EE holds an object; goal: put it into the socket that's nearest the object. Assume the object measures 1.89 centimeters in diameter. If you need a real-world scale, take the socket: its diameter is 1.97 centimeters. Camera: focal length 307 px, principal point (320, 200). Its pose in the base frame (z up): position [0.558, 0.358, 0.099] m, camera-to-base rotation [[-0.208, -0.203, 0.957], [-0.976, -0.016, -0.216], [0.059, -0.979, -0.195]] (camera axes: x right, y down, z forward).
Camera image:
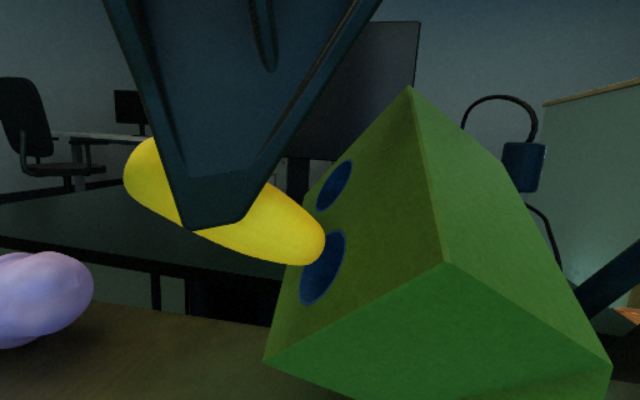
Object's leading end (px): (321, 250)
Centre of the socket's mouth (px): (321, 265)
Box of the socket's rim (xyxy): [300, 231, 344, 302]
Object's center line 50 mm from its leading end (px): (134, 158)
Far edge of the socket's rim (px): (309, 258)
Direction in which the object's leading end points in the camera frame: [0.87, 0.46, 0.20]
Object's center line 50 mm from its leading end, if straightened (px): (132, 146)
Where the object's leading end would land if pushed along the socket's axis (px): (326, 253)

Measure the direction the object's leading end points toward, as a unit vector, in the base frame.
[-0.08, -0.90, -0.43]

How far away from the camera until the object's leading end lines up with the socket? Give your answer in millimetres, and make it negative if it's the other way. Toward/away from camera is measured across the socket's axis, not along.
-1

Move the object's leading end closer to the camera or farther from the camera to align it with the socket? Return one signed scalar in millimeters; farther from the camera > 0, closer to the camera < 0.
-1

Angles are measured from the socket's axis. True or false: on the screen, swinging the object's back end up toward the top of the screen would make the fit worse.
False

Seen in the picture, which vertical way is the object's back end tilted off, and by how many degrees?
Down, 2°

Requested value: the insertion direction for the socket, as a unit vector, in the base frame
[0.02, -0.87, -0.50]

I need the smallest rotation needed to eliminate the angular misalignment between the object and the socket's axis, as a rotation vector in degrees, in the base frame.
[4, -3, 5]

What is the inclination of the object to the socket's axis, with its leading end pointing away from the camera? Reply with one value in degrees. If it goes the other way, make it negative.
-7

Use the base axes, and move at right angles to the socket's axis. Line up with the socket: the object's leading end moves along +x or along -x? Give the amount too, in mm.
-x, 2 mm
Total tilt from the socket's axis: 7 degrees
